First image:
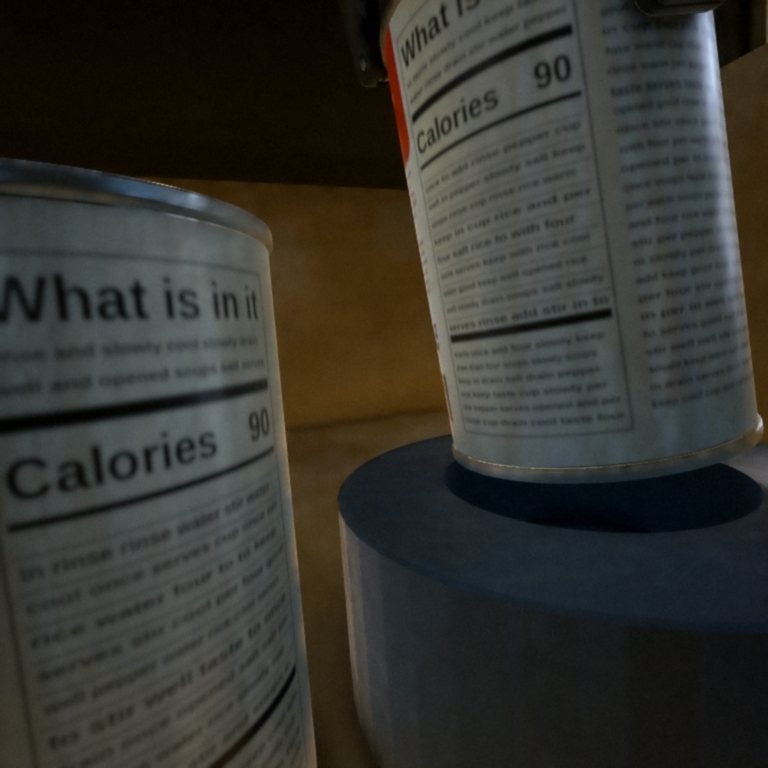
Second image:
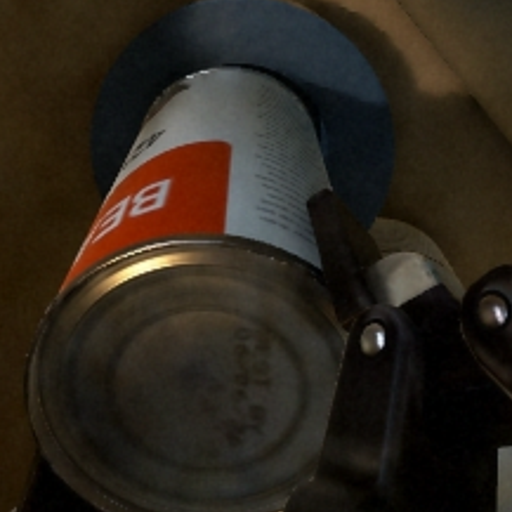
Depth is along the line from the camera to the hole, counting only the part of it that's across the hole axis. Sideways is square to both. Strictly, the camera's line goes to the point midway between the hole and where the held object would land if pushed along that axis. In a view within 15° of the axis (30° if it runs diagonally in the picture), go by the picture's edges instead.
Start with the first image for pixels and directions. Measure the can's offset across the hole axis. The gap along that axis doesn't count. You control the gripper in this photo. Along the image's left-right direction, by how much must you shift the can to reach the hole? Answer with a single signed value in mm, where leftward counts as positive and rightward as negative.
+2 mm
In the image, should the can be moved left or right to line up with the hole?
Left
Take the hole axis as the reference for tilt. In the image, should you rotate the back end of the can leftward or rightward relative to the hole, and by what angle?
Rightward, 6°
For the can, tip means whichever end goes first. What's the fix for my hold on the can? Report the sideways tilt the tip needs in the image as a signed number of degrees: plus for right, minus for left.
-6°
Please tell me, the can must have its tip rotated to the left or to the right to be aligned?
To the left.
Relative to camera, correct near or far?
Near
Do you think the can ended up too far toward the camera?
No
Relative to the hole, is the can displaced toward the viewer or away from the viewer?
Away from the viewer
